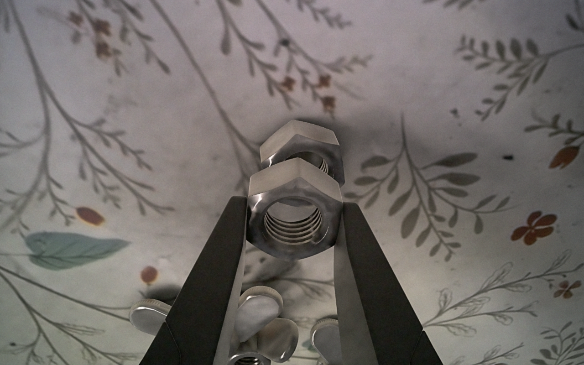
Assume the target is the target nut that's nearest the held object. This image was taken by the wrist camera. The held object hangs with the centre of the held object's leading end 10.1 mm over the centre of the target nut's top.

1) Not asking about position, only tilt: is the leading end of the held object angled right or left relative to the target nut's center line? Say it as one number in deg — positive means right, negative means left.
4
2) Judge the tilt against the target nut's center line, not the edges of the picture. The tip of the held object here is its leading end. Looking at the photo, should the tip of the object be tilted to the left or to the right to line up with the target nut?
To the left.
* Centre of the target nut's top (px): (304, 175)
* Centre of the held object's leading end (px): (292, 197)
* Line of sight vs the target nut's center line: 33°
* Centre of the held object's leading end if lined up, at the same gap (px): (310, 195)
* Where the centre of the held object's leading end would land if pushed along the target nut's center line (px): (288, 177)
